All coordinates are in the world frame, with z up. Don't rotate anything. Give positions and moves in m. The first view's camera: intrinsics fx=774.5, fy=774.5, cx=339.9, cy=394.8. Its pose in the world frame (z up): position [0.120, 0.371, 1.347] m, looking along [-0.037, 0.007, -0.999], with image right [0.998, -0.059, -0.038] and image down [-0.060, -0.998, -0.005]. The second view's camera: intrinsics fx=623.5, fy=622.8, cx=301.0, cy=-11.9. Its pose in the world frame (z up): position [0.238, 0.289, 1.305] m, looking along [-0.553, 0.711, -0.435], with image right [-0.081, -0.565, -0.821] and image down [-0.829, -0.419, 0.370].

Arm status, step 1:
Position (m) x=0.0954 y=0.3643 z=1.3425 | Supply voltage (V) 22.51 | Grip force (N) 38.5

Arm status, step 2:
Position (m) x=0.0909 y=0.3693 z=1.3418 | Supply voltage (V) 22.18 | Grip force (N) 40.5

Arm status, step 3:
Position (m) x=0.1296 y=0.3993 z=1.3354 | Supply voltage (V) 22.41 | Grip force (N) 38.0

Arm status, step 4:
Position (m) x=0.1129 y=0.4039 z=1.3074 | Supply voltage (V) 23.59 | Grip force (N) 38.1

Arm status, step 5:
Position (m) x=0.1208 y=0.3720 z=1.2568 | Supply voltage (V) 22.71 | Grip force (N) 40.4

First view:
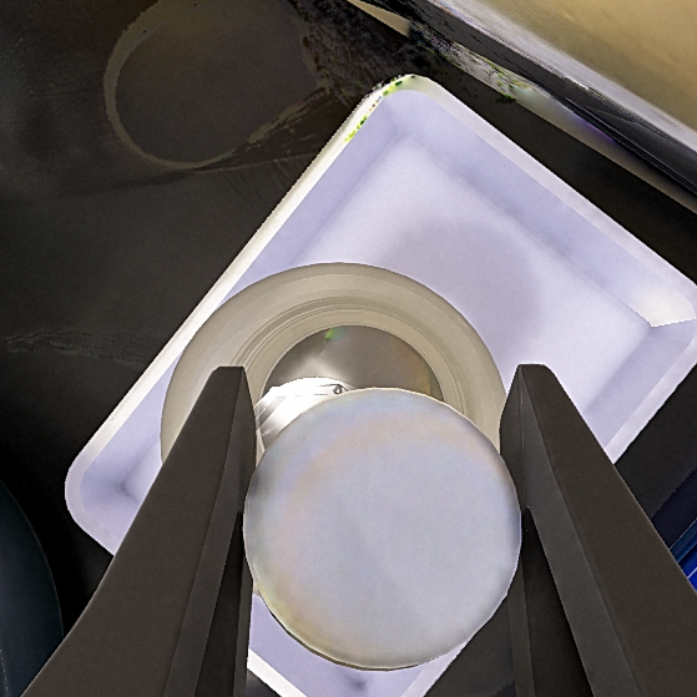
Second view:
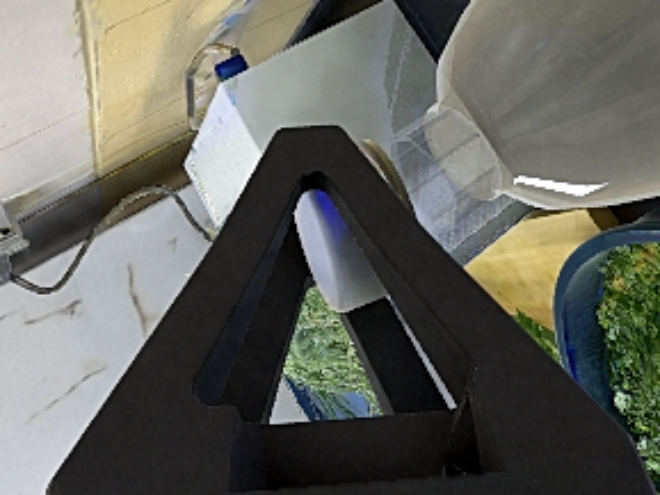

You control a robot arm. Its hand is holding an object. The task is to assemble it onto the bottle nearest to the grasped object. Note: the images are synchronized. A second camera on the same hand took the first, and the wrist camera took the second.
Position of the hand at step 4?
x=0.1129 y=0.4039 z=1.3074
